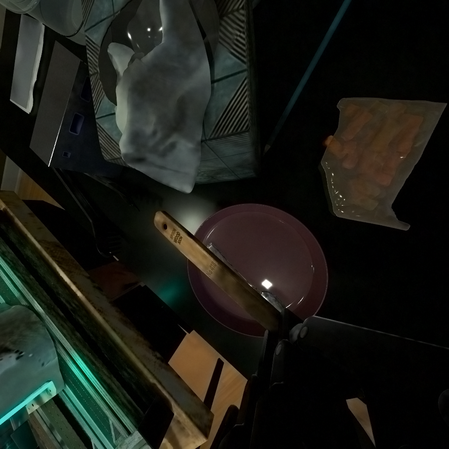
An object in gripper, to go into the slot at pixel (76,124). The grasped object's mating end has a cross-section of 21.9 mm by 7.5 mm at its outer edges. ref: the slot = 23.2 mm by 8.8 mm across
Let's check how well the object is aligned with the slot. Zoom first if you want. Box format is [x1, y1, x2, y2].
[40, 60, 270, 290]
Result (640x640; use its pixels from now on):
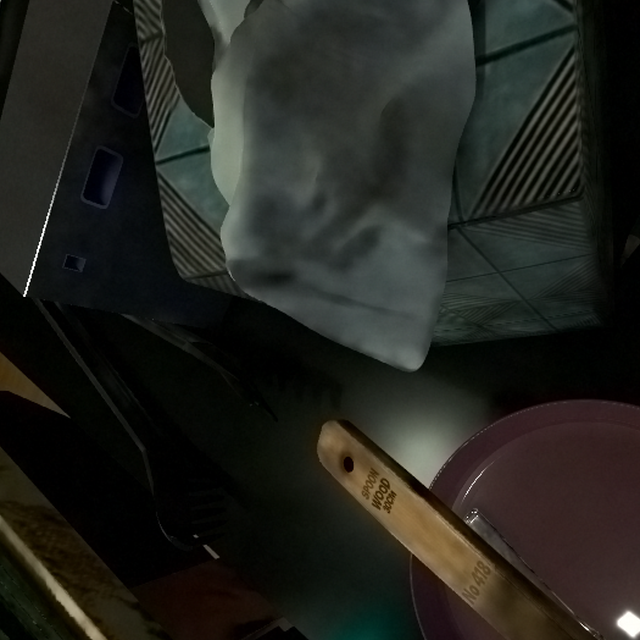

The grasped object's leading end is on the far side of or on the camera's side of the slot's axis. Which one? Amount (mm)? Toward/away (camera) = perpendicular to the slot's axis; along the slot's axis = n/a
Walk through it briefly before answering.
Leading end at [326, 434], slot at [102, 178]
Gap along the axis ≈ 156.8 mm
Pushed straight in, it lands at [98, 222]
Its miss has a component of 35.4 px away from the camera
Scale that way ≈ 2.81 px/mm
Offset = 35.4 / 2.81 = 12.6 mm
Answer: 12.6 mm to the far side

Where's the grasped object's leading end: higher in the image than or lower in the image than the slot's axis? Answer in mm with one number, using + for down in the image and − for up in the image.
+15.8

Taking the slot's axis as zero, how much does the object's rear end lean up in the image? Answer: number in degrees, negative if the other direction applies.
+1

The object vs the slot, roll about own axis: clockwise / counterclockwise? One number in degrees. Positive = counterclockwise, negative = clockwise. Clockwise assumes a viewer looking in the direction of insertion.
+9

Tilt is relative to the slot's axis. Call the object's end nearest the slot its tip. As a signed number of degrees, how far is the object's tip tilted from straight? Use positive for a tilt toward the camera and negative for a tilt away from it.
-15°

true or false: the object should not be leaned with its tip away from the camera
true
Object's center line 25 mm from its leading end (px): [362, 467]
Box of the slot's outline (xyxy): [81, 147, 122, 207]
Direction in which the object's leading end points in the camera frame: [-0.74, -0.54, 0.39]
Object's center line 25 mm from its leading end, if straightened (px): [368, 473]
